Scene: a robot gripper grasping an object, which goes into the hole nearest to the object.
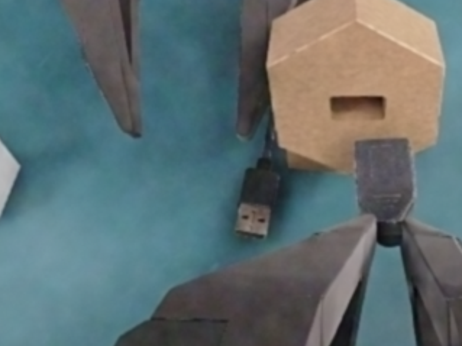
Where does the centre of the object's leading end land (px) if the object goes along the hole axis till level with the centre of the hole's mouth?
(378, 112)
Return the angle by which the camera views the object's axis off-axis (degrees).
50
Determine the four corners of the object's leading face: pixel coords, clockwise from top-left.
(353, 138), (409, 136), (408, 155), (354, 157)
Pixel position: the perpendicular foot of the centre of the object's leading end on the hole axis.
(360, 142)
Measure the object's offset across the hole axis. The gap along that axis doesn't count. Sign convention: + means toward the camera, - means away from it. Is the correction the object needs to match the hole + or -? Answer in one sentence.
The correction is +.
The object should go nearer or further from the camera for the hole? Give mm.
Nearer, 2.3 mm.
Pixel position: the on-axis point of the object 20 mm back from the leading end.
(386, 198)
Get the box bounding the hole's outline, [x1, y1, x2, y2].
[329, 95, 386, 121]
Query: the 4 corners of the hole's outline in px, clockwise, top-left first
(329, 95), (386, 95), (385, 120), (330, 121)
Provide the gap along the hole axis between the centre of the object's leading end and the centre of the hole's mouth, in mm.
17.6
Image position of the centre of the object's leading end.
(381, 147)
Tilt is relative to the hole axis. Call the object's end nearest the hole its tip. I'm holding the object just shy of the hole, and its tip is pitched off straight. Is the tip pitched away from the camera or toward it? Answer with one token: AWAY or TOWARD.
TOWARD
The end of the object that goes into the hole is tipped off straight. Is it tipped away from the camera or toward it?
toward
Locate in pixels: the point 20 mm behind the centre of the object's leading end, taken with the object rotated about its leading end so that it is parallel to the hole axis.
(386, 191)
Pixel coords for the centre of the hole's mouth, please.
(358, 108)
